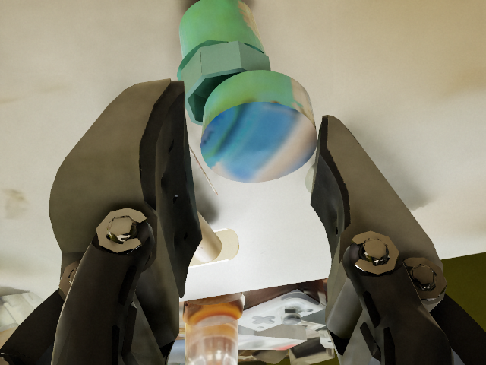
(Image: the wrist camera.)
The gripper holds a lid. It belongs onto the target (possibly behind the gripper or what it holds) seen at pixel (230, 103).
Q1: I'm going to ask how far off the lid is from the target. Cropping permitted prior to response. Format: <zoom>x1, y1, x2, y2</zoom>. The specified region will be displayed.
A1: <zoom>150, 0, 390, 240</zoom>
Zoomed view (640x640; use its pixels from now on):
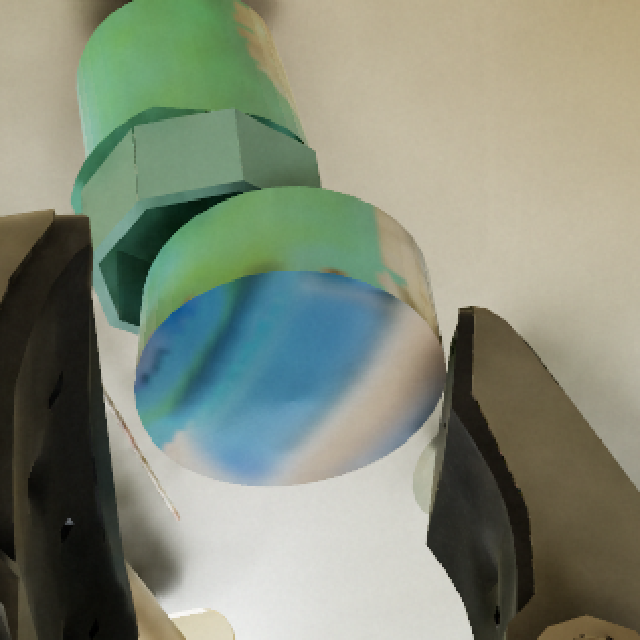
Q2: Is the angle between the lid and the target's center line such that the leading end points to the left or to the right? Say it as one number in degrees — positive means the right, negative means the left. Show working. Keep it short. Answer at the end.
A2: Leading end at [283, 306]
10 mm back along its center line: [281, 372]
If it were straight, that would be at [294, 382]
The difference has a component of 11.9 px to the left
At about 9.68 px/mm, that's 11.9 / 9.68 = 1.2 mm
Its tail end leans asin(1.2 / 10) = 7° that way, so its leading end points to the right
Final answer: +7
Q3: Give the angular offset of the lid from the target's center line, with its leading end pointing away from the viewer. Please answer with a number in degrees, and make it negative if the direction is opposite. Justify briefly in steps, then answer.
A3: If it were straight, the lid would be seen about 52° from end-on
It's seen about 42° from end-on
Its tail end leans 52 - 42 = 10° toward the viewer, so its leading end points away from the viewer
Final answer: +10
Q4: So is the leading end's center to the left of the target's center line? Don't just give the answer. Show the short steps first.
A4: Leading end at [283, 306], target at [213, 276]
Gap along the axis ≈ 4.6 mm
Pushed straight on, it lands at [279, 273]
Its miss has a component of 65.3 px to the right
Scale that way ≈ 9.12 px/mm
Offset = 65.3 / 9.12 = 7.2 mm
Final answer: no
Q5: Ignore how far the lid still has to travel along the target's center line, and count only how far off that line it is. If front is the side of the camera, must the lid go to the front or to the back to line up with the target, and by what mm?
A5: To the front, 1.1 mm.
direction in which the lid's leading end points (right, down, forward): [0.04, -0.76, 0.64]
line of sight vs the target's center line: 50 deg
